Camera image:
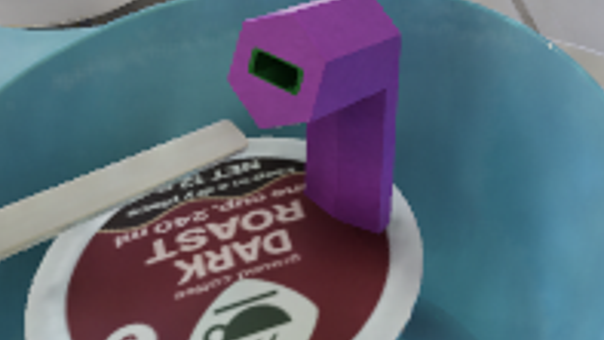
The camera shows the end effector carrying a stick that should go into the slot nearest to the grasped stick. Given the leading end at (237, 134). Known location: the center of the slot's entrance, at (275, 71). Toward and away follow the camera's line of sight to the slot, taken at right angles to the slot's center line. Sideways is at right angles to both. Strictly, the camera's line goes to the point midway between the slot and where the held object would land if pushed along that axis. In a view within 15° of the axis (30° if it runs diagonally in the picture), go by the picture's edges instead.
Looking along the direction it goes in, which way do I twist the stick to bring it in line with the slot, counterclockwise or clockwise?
Twist it 16° counterclockwise.
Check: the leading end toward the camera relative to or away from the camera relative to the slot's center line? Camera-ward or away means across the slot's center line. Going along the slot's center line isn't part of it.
Away
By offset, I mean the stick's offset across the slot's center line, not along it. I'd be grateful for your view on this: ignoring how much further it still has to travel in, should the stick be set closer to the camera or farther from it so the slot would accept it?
closer
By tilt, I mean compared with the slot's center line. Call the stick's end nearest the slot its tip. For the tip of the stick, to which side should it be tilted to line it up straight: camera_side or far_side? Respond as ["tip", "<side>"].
["tip", "far_side"]
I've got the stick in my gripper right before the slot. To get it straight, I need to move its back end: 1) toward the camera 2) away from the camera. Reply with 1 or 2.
1
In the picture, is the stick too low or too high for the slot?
It's too low in the picture.
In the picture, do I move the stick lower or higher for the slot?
Move it higher in the picture.
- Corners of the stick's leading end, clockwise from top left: (227, 117), (252, 144), (248, 152), (223, 125)
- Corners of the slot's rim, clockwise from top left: (257, 49), (299, 70), (293, 92), (251, 71)
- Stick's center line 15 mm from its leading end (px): (136, 175)
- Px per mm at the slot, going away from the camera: 6.8
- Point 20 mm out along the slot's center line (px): (151, 115)
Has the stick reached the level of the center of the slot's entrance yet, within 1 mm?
Yes
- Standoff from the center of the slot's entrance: 1 mm
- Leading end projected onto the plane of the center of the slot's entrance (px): (240, 133)
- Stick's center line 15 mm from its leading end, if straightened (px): (144, 174)
